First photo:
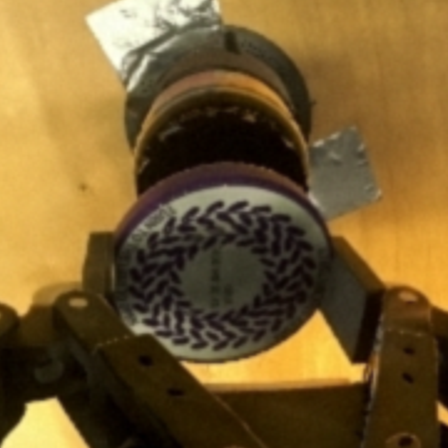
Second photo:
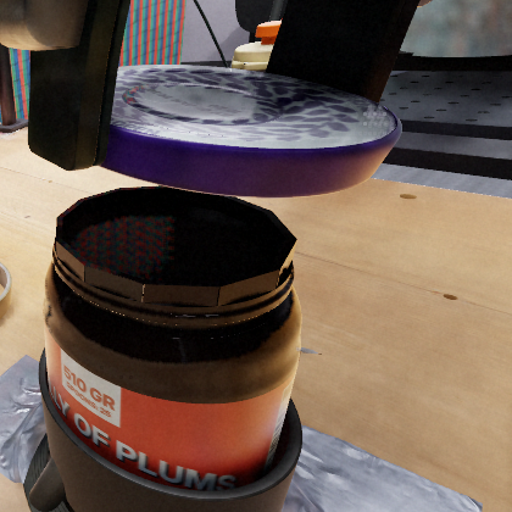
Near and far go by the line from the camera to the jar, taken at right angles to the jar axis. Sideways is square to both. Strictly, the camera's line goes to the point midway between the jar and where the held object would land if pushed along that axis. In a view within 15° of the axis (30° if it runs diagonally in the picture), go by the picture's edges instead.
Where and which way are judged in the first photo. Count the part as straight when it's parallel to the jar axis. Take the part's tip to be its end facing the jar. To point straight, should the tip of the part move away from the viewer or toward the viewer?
away
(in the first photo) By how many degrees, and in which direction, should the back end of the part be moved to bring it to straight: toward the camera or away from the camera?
9.4°, toward the camera
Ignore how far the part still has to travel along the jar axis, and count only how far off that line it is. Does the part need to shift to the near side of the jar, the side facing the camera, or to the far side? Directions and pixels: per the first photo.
near
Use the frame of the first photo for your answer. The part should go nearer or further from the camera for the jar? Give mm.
Nearer, 7.1 mm.
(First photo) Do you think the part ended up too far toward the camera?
No
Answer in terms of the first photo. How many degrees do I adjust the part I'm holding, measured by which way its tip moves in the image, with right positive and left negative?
7.5°
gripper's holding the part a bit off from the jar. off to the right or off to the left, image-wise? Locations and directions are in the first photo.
to the left
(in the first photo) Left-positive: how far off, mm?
1.8 mm
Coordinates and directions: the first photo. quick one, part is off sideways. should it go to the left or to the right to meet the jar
to the right
